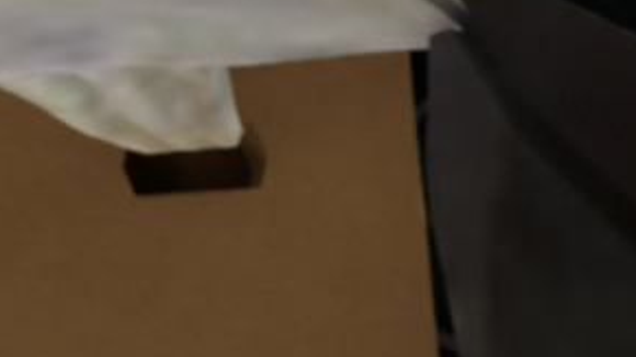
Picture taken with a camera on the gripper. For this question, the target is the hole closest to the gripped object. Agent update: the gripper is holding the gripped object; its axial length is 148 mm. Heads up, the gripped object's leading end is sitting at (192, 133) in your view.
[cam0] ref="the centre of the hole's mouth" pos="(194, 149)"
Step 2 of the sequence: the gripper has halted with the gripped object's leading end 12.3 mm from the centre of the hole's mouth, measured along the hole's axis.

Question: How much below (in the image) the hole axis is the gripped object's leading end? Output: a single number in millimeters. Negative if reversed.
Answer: 0.5
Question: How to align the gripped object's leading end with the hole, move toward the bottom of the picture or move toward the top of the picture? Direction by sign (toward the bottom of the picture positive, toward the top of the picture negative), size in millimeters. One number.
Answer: -0.5
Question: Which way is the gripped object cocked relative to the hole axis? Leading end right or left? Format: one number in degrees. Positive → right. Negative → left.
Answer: 10
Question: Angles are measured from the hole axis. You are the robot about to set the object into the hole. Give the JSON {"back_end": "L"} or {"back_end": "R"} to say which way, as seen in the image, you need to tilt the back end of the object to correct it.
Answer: {"back_end": "R"}
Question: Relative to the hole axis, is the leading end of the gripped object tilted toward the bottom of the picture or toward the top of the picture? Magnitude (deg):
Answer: up, 7°
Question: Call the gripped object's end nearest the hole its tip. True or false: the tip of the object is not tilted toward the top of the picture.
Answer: False
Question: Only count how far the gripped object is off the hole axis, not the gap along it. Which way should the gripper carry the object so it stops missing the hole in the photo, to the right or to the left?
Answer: It should carry it to the right.
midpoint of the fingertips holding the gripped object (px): (35, 98)
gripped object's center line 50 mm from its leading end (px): (146, 101)
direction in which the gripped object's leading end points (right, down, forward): [0.03, 0.04, 1.00]
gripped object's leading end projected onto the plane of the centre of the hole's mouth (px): (179, 153)
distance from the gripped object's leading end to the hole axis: 1.7 mm
